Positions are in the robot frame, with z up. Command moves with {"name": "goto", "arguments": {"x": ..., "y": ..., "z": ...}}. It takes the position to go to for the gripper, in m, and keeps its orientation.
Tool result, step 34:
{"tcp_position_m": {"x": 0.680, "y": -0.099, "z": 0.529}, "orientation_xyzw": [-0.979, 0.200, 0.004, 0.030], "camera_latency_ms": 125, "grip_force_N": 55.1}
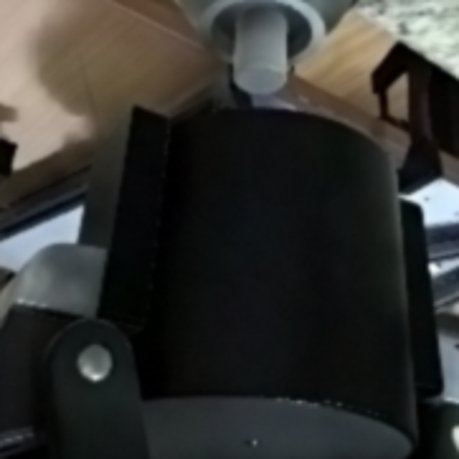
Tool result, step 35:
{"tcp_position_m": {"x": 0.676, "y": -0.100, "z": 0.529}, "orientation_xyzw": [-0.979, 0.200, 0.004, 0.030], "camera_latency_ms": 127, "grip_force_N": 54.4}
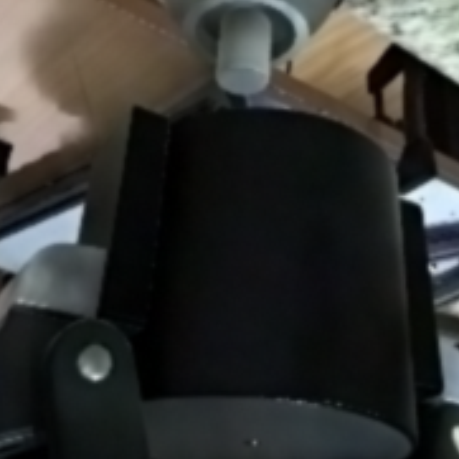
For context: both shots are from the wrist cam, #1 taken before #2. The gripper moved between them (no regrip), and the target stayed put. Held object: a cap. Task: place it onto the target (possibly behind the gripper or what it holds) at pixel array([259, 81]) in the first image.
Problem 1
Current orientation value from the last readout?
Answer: [-0.979, 0.200, 0.004, 0.030]
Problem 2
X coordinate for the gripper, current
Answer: 0.676 m
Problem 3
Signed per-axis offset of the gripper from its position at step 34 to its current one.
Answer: {"x": -0.004, "y": -0.001, "z": 0.000}
